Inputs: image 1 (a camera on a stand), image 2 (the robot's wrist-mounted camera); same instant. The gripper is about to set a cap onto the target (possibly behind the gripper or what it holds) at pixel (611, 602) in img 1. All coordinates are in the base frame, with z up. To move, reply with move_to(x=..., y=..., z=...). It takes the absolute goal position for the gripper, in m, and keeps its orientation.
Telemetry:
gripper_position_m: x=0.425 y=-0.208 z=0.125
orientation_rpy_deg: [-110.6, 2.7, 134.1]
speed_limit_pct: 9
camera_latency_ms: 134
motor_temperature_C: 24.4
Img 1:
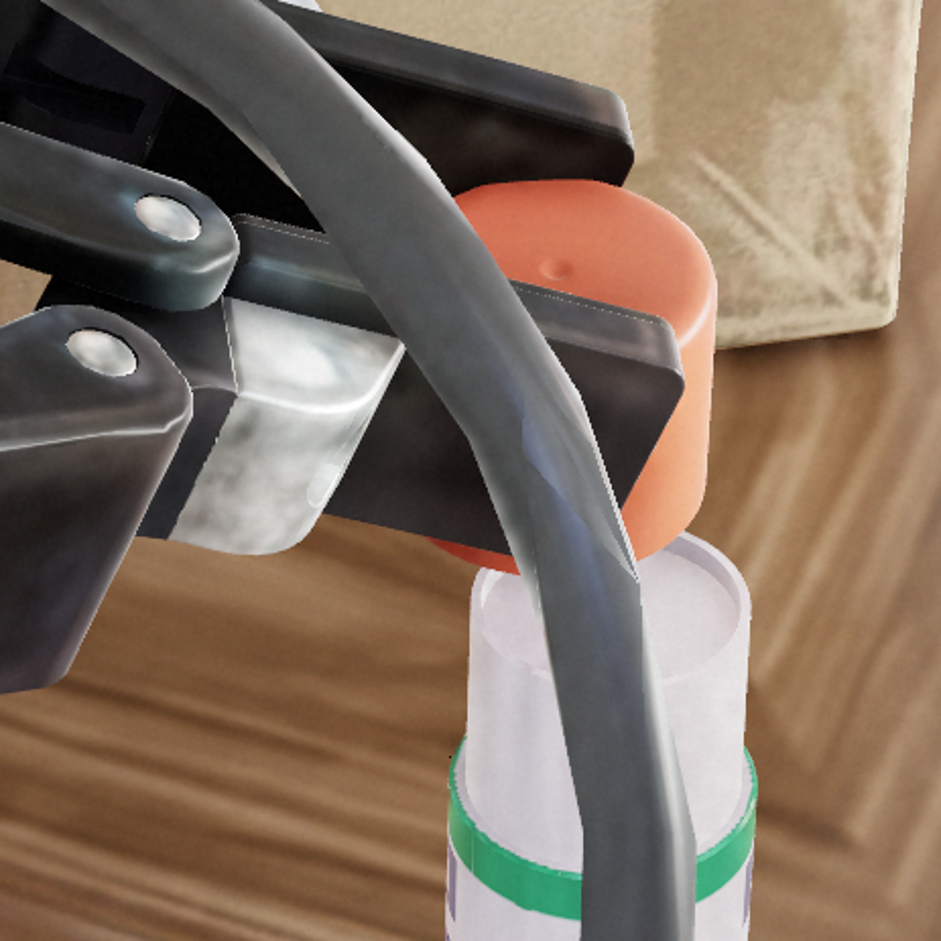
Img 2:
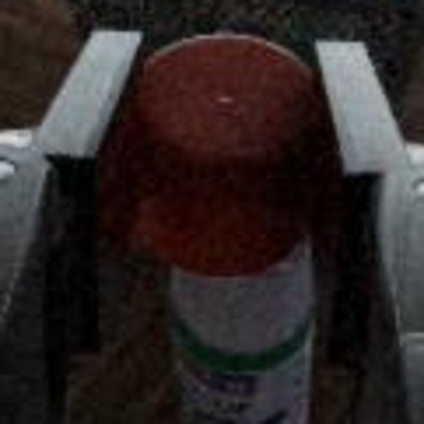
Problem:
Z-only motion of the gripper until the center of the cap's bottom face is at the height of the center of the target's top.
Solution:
move_to(x=0.425, y=-0.208, z=0.113)
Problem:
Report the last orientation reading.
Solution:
[-110.6, 2.7, 134.1]
